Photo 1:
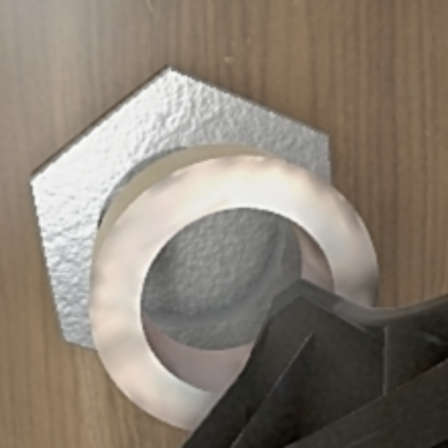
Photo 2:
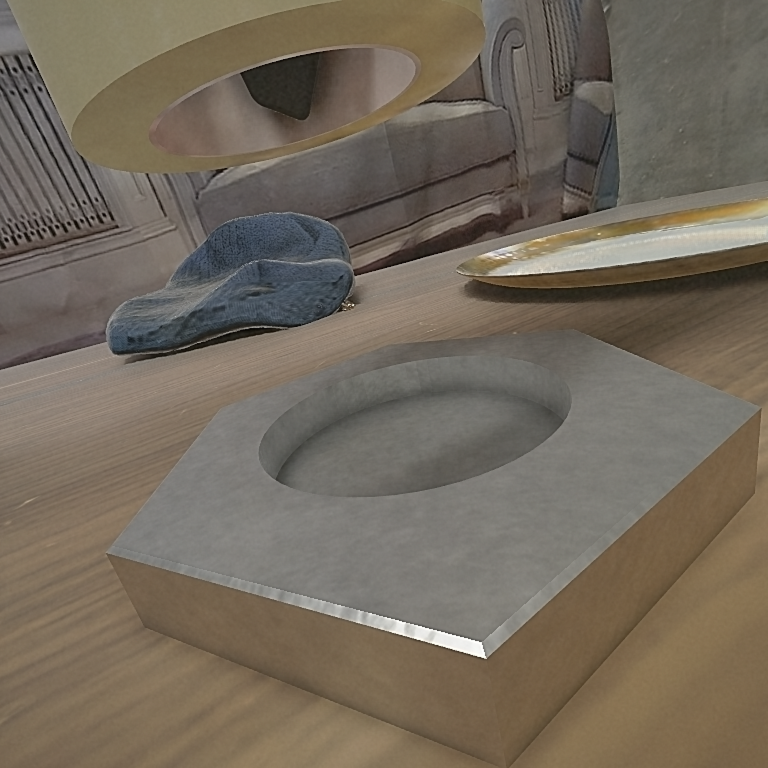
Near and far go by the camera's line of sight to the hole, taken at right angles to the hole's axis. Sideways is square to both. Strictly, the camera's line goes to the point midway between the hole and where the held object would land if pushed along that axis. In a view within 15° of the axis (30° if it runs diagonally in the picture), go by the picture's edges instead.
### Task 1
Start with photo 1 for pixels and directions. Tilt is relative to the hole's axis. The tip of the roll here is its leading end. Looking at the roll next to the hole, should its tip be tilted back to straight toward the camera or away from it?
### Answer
Its tip should be tilted back toward the camera.
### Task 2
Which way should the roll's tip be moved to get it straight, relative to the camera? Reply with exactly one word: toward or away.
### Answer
toward
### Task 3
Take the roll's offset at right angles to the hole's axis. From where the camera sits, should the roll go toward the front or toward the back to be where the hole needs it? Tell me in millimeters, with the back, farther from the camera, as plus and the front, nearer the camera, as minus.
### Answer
+10 mm
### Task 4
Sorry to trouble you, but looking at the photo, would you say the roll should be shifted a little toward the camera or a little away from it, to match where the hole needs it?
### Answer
away
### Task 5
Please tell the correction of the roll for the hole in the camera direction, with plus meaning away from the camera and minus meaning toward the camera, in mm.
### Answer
+10 mm
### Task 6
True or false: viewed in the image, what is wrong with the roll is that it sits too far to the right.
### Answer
True
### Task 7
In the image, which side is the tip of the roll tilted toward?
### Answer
Left
